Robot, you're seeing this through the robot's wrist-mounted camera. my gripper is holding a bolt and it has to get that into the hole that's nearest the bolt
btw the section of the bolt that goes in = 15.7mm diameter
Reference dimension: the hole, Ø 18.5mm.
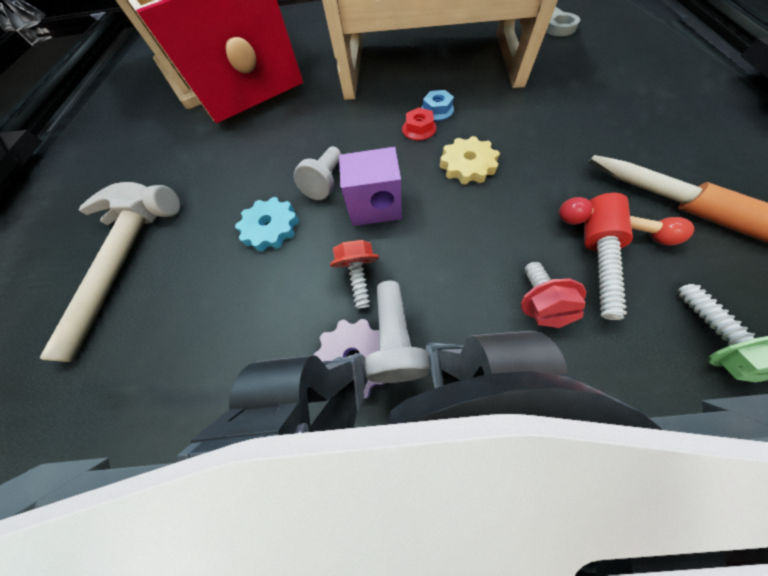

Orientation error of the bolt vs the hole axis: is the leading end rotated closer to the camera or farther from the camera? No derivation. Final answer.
Farther

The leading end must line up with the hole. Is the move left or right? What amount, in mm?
Right, 4 mm

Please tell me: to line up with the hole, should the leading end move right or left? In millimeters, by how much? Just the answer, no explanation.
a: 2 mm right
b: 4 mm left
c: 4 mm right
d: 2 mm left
c

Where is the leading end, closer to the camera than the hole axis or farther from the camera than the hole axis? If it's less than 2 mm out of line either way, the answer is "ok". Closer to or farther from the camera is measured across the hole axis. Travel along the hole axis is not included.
Closer

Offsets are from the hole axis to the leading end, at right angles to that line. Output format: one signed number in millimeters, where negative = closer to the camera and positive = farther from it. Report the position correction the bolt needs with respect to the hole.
4
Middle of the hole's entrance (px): (382, 200)
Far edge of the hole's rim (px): (383, 208)
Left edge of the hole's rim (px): (370, 201)
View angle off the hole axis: 45.9°
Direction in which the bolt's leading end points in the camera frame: [-0.09, -0.85, 0.52]
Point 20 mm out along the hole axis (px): (384, 220)
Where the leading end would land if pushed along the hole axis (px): (377, 196)
